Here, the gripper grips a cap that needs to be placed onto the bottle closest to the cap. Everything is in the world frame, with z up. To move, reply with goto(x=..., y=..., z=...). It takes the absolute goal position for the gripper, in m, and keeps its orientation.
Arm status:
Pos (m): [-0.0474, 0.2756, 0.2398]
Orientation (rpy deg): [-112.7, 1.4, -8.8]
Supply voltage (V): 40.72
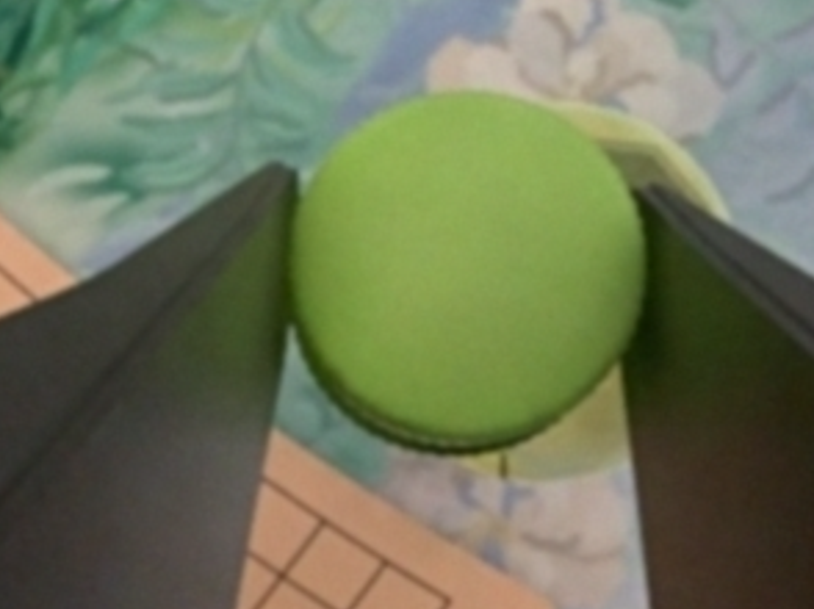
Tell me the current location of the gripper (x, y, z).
[-0.0474, 0.2756, 0.2398]
